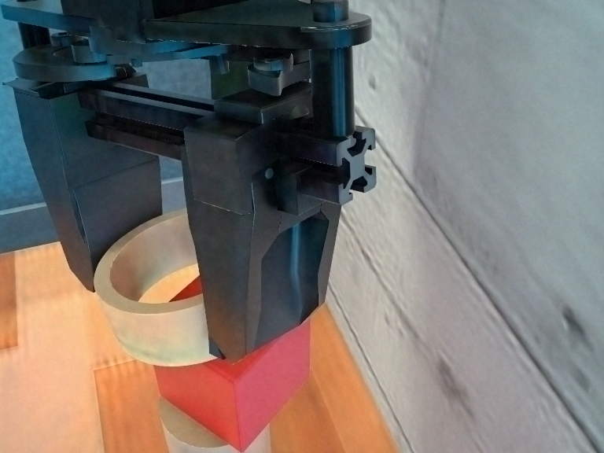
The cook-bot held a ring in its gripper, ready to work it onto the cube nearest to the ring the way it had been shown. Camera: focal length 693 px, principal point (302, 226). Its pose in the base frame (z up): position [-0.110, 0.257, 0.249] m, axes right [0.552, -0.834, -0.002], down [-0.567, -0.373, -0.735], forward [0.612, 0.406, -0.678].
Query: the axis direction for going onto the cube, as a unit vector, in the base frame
[0.00, 0.00, -1.00]
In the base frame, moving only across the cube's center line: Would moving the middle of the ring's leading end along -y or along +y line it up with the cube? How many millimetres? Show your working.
Move right ≈ 6.3 mm, along [0.70, -0.71, 0.00]
Move to the far side ≈ 0.7 mm, along [0.71, 0.70, 0.00]
y: 6.3 × -0.71 + 0.7 × 0.7 = -4.0 mm
Final answer: 4.0 mm -y
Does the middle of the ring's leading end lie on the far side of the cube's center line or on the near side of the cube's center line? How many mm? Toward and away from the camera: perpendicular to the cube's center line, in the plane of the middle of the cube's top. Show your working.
Leading end at (200, 303), cube at (228, 312)
Gap along the axis ≈ 5.5 mm
Pushed straight on, it lands at (202, 318)
Its miss has a component of 2.2 px to the near side
Scale that way ≈ 3.16 px/mm
Offset = 2.2 / 3.16 = 0.7 mm
Final answer: 0.7 mm to the near side
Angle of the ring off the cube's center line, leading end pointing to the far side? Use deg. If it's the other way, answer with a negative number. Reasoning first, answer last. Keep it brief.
If it were straight, the ring would be seen about 42° from end-on
It's seen about 53° from end-on
Its top leans 53 - 42 = 11° to the far side, so its leading end points to the near side
Final answer: -11
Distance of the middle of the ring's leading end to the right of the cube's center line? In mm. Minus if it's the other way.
-6.3
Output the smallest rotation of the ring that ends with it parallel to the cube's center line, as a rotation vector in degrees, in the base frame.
[14, -2, 0]
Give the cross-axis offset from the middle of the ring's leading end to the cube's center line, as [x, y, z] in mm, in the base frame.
[4.9, -4.0, 0.0]
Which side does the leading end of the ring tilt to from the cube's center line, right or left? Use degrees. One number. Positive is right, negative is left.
9
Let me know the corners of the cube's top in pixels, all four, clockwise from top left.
(141, 322), (222, 252), (312, 302), (235, 384)
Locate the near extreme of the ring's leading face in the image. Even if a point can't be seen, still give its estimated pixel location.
(203, 363)
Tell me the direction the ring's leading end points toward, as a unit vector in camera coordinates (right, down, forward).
[0.19, 0.82, 0.54]
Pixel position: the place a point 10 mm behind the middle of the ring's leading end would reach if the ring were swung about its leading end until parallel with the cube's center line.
(195, 274)
